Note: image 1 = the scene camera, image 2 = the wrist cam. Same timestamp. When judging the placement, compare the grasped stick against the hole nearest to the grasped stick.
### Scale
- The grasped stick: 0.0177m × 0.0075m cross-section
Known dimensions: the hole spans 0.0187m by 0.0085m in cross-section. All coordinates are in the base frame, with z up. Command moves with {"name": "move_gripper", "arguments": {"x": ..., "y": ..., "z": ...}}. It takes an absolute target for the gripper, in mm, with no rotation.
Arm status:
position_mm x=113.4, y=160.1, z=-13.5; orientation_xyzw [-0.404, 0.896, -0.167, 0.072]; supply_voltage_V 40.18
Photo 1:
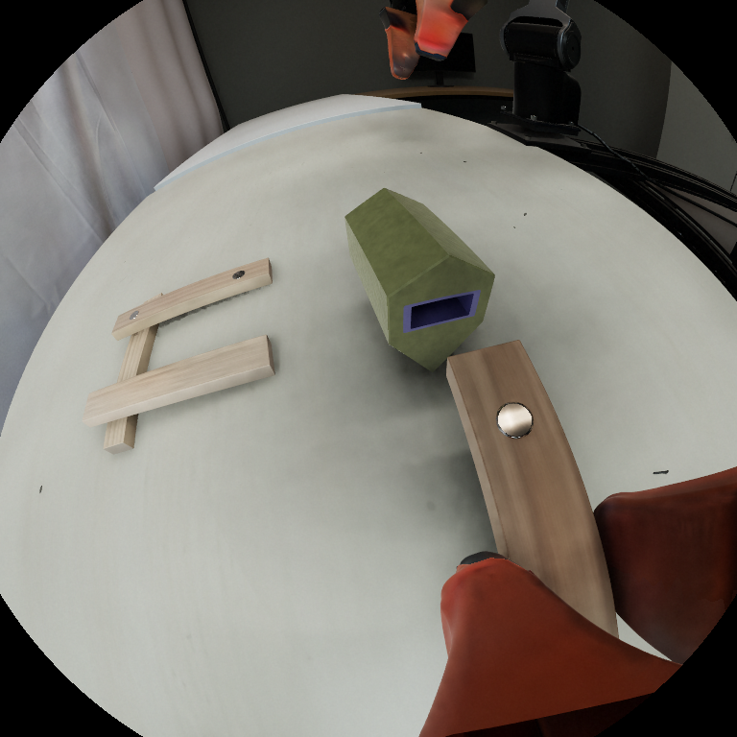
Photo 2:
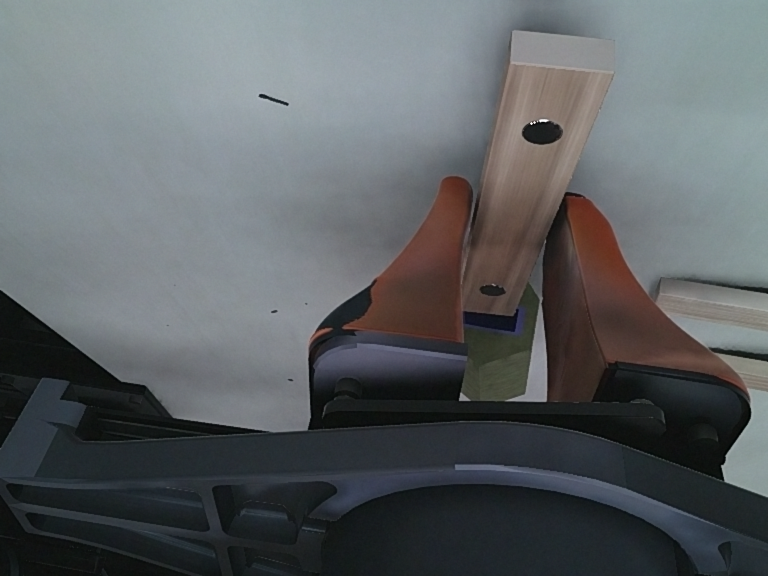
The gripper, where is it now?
x=113.4, y=160.1, z=-13.5
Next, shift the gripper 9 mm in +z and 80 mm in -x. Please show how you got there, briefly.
Now at x=113.4, y=160.1, z=-13.5
Move by x=-80.0, y=0.0, z=9.0
x: 113.4 - 80.0 = 33.4
y: 160.1 + 0.0 = 160.1
z: -13.5 + 9.0 = -4.5
Final answer: {"name": "move_gripper", "arguments": {"x": 33.4, "y": 160.1, "z": -4.5}}
